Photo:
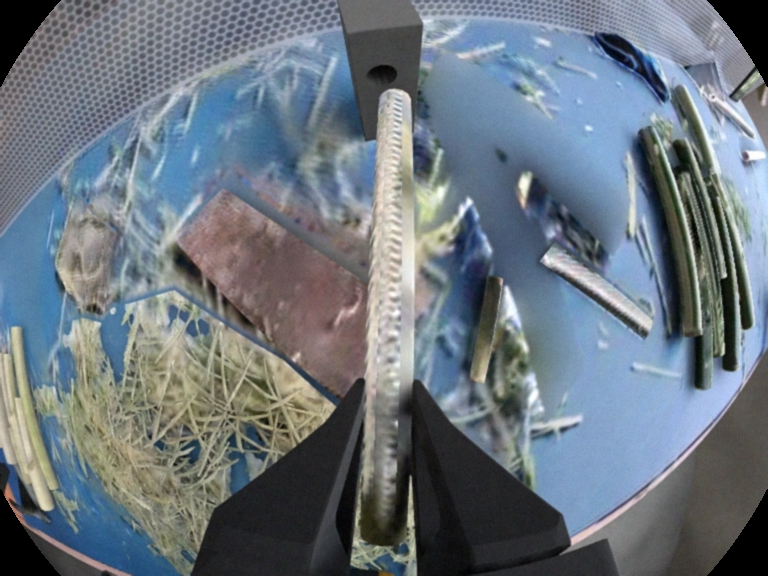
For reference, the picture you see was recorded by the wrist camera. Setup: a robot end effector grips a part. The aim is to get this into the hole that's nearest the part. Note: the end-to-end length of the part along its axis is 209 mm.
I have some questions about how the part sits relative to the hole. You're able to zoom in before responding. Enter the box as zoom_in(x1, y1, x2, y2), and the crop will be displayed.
zoom_in(310, 20, 480, 190)
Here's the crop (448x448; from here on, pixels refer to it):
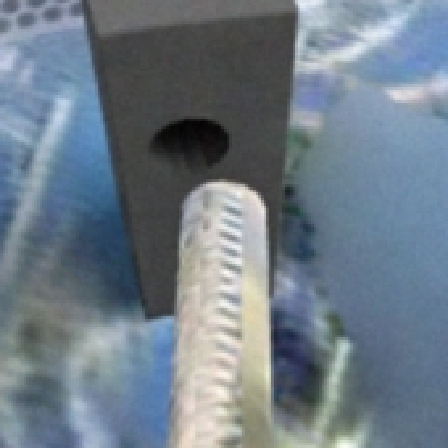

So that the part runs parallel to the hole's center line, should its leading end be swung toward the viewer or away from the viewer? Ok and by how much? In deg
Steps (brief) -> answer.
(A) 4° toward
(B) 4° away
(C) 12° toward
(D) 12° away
If it were straight, the part would be seen about 50° from end-on
It's seen about 38° from end-on
Its rear end leans 50 - 38 = 12° toward the viewer, so its leading end points away from the viewer
So: C
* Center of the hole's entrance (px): [189, 147]
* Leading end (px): [224, 212]
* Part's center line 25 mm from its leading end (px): [222, 288]
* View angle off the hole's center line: 44°
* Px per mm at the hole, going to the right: 4.3
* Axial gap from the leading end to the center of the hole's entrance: 23.5 mm
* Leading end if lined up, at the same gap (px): [211, 216]
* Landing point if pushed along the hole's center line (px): [201, 144]
